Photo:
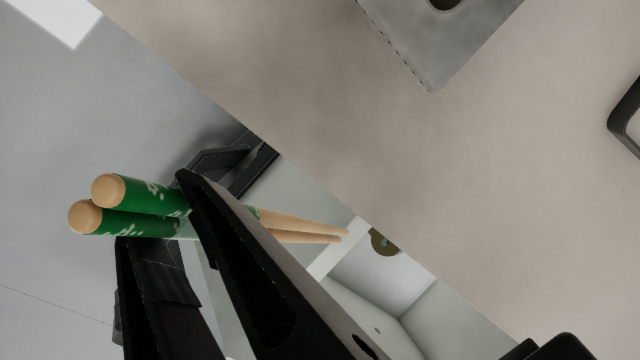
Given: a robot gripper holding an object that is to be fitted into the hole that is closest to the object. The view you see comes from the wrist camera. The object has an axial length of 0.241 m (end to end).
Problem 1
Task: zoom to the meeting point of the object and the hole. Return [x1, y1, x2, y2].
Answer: [300, 200, 400, 300]
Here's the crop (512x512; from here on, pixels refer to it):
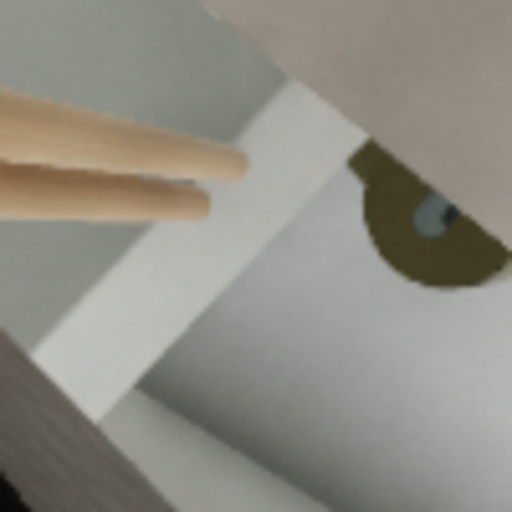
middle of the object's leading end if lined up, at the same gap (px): (274, 196)
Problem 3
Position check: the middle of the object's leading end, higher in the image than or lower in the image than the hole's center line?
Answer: higher
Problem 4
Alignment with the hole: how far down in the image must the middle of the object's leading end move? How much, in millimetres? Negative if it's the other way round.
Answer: 1.6
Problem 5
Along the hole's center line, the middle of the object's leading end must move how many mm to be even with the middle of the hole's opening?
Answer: Unclear from nearly end-on: roughly 97 to 143 mm. A look from the side would help.
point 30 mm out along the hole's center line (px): (414, 203)
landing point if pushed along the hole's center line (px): (400, 196)
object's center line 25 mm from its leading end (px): (173, 179)
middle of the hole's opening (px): (444, 204)
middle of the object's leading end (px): (214, 184)
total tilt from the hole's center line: 4°
